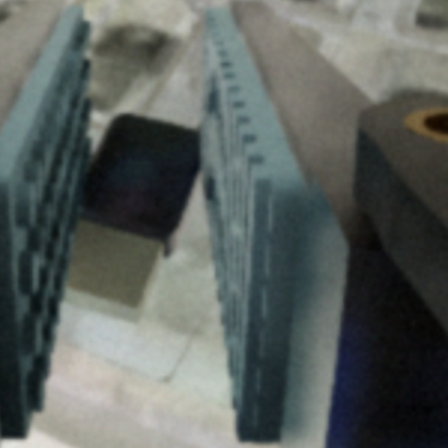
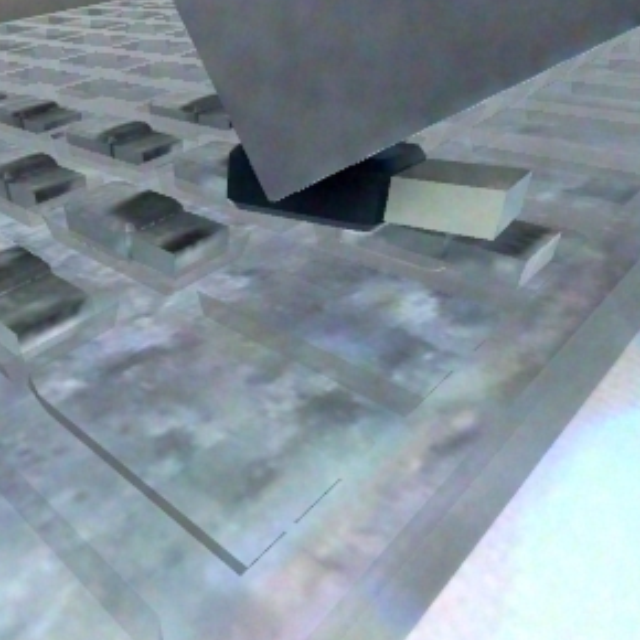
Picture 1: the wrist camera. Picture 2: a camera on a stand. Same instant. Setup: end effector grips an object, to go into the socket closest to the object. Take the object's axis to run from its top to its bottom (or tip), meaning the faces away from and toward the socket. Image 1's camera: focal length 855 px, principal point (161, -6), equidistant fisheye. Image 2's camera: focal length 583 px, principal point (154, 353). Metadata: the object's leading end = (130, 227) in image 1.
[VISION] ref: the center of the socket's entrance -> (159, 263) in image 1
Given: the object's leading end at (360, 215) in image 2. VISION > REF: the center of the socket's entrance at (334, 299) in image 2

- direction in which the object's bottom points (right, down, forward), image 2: [0.00, 0.88, 0.48]
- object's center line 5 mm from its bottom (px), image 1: (129, 206)
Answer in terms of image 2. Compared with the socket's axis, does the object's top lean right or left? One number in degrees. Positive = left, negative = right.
-2
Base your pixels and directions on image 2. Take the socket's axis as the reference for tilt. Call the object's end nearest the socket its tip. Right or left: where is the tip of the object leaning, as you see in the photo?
left
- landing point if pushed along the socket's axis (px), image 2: (347, 309)
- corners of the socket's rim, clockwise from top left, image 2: (186, 285), (276, 235), (508, 316), (423, 397)
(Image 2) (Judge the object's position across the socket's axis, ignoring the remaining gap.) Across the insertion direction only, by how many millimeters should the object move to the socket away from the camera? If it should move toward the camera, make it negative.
+2 mm
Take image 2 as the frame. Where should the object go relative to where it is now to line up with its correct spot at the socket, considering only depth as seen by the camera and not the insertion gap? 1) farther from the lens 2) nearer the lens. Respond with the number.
1
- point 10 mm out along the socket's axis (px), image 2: (343, 227)
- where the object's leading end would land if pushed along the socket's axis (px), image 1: (147, 274)
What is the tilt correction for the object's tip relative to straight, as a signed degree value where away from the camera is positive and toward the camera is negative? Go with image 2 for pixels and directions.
+10°
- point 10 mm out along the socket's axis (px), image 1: (147, 225)
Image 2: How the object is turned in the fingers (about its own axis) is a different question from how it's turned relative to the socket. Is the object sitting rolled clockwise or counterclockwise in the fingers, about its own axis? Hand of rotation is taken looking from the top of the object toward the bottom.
clockwise
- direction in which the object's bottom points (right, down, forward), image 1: [-0.01, 0.75, 0.66]
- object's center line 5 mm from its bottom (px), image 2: (368, 169)
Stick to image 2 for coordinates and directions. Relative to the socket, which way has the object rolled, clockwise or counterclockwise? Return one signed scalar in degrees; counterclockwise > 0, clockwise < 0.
9
